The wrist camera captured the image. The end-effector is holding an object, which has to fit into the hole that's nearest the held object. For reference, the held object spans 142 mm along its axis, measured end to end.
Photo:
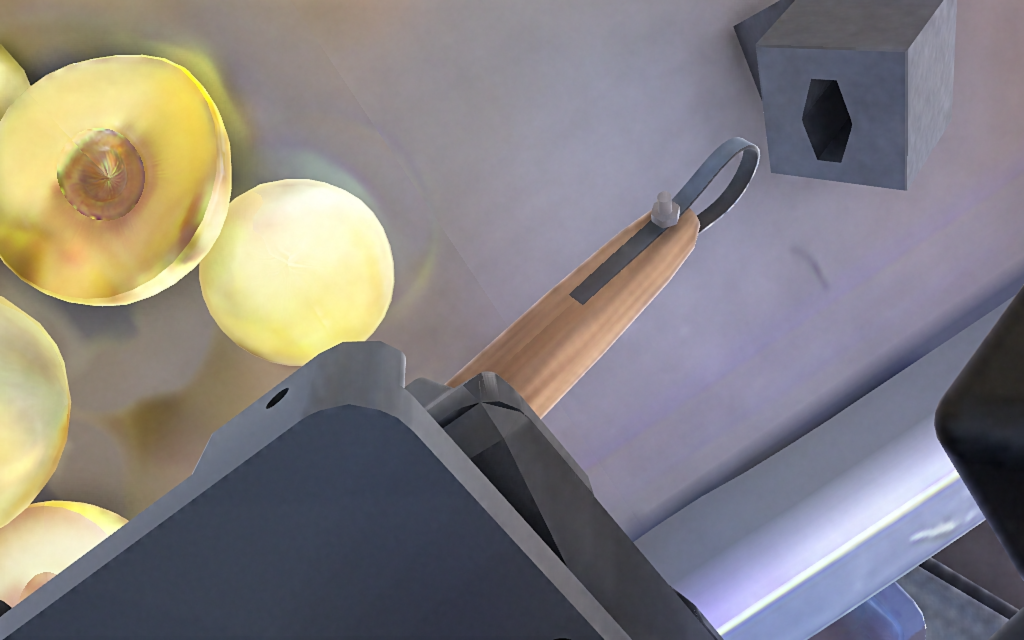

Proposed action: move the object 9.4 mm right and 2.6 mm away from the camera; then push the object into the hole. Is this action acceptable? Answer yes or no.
No. Swing the object's tail end 7° right and 14° towards the camera, pivoting on its leading end. Then make that move, and slide it straight in.
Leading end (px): (753, 151)
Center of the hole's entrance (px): (826, 121)
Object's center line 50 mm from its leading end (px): (605, 293)
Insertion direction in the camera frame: [0.59, -0.66, 0.47]
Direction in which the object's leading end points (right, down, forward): [0.71, -0.67, 0.23]
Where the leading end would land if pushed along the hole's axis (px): (800, 92)
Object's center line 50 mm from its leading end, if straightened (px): (641, 290)
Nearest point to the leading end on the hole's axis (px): (781, 182)
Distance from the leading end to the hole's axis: 9.8 mm
